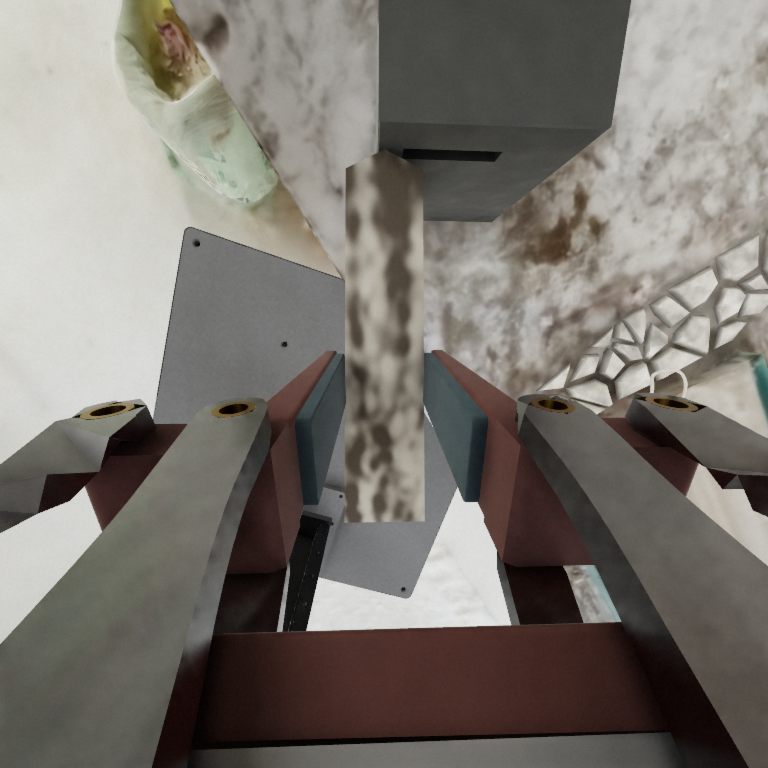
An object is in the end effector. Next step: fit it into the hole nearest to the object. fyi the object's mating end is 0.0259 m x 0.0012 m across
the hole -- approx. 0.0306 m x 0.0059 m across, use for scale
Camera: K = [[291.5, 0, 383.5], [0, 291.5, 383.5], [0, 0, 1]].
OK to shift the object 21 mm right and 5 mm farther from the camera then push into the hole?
Not yet. Tilt the object's rear end 4.7° closer to the camera, pivoting on its leading end. Then make that move, and slide it straight in.
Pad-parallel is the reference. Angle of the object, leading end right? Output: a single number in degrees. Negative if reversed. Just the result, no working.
0.2
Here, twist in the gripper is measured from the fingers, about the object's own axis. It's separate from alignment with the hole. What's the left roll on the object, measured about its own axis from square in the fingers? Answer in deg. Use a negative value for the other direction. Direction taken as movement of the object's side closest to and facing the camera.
0.1
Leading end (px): [384, 150]
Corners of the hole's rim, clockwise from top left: [403, 148], [502, 151], [494, 161], [401, 158]
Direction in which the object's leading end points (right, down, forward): [0.00, -0.95, -0.30]
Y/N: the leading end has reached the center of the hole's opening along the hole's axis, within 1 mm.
Yes
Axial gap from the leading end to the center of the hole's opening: 0 mm
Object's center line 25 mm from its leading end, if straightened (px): [383, 238]
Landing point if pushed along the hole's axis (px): [384, 149]
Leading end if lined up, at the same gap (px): [450, 156]
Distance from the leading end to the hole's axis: 21 mm
